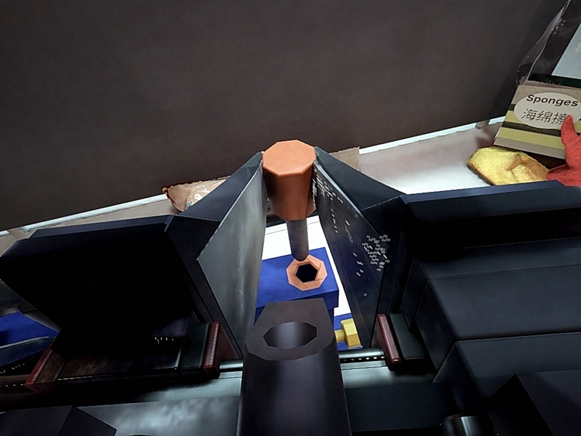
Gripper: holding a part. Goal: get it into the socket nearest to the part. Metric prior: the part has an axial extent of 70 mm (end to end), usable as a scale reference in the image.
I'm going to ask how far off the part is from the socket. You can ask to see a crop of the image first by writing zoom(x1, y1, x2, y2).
zoom(260, 210, 360, 310)
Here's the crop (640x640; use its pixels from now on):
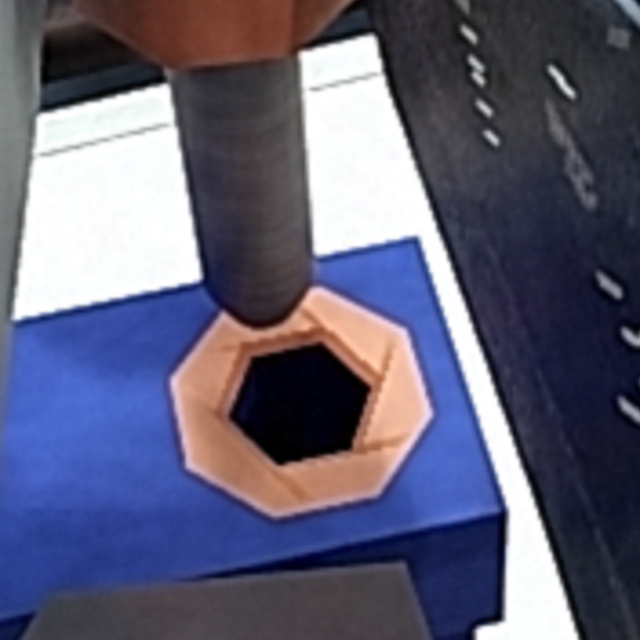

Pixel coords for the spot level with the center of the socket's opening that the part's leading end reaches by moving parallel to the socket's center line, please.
(270, 357)

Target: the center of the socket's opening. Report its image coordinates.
(298, 397)

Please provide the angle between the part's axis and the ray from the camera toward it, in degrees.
32°

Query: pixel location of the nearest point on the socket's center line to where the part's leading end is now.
(291, 338)

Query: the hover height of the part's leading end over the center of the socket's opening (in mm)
9.5 mm

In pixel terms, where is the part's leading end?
(261, 298)

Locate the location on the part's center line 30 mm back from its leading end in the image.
(236, 86)

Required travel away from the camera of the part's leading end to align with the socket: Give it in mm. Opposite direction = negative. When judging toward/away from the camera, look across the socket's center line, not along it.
-4.5

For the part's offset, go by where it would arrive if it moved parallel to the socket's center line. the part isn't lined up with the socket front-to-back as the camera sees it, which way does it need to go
forward, toward the camera

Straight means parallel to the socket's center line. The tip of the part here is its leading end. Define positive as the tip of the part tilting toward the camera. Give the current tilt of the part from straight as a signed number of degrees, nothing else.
-3

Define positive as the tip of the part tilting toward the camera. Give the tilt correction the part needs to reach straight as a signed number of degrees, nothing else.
3

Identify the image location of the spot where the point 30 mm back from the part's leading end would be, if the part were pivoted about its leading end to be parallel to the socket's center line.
(228, 71)

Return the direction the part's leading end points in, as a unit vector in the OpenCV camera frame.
[0.09, 0.63, 0.77]

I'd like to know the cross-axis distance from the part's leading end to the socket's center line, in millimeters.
4.9 mm
